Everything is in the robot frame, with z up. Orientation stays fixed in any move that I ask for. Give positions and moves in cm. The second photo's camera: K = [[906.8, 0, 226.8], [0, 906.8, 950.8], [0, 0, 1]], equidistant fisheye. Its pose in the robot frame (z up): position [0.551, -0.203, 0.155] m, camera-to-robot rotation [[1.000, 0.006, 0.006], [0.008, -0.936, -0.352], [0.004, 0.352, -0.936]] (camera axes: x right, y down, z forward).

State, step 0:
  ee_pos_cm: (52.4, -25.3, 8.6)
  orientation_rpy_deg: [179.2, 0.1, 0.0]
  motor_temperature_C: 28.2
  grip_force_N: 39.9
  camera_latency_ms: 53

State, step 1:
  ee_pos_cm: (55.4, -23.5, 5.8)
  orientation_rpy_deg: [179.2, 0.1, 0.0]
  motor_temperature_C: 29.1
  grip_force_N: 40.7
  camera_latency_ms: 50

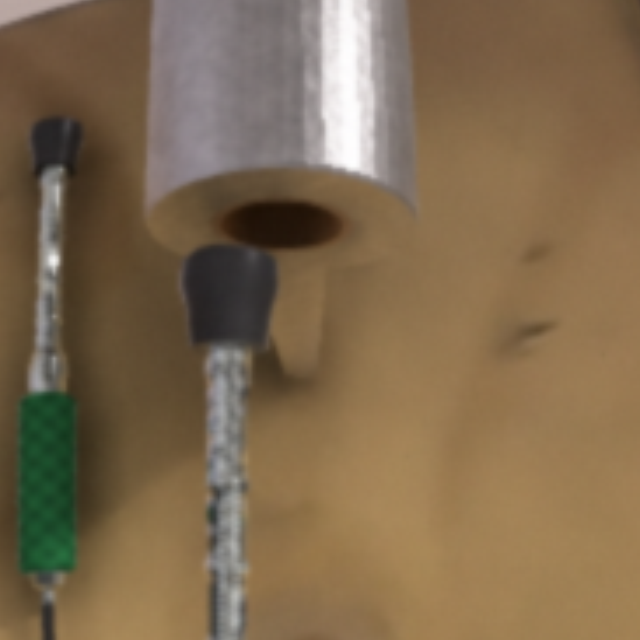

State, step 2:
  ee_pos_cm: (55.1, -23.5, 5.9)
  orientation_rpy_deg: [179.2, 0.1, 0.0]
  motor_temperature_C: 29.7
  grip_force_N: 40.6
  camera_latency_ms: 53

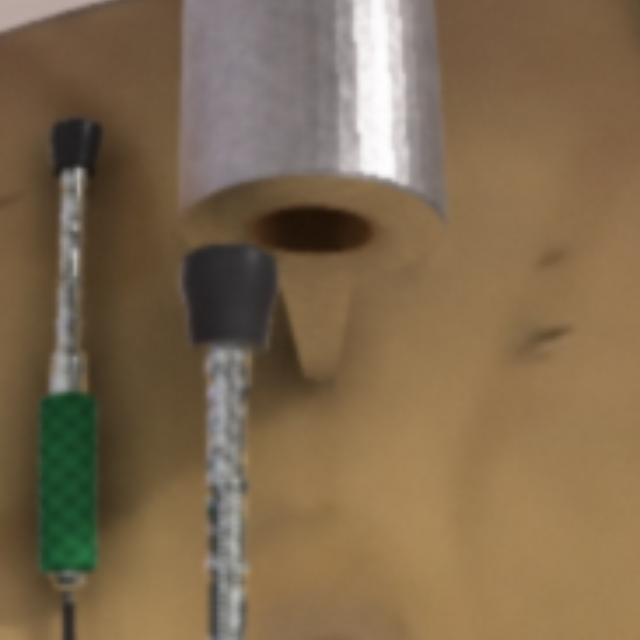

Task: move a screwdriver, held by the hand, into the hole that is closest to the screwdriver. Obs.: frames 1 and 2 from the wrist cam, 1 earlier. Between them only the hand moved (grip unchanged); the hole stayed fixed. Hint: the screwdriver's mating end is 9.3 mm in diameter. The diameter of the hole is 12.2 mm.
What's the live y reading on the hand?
-23.5 cm
